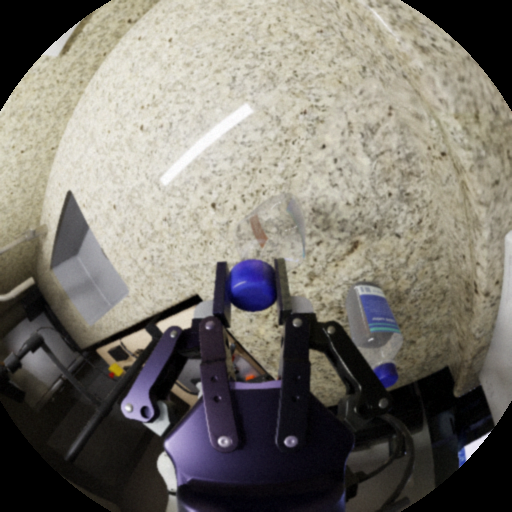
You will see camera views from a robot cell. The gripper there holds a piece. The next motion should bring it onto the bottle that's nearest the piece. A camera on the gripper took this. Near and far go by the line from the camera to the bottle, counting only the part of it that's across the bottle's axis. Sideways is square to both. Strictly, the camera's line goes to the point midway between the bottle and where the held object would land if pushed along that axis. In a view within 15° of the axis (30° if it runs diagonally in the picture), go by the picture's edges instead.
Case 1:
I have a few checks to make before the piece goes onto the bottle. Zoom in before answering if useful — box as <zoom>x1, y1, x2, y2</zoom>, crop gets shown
<zoom>230, 220, 330, 320</zoom>
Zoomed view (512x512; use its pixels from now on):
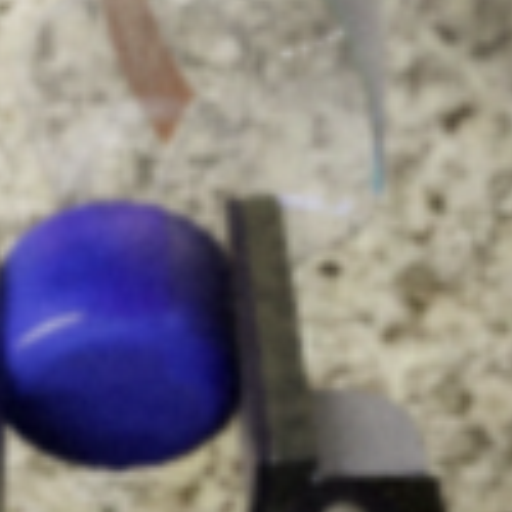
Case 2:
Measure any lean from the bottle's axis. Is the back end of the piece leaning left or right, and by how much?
Right, 18°
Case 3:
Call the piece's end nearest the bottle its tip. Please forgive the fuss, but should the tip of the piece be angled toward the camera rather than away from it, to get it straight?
No
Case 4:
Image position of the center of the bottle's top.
(158, 206)
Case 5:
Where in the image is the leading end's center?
(117, 291)
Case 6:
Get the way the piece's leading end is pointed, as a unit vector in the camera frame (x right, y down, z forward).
[-0.02, -0.62, 0.78]
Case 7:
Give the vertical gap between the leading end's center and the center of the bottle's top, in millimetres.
26 mm
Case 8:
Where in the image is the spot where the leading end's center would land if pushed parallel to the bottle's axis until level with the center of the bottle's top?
(159, 204)
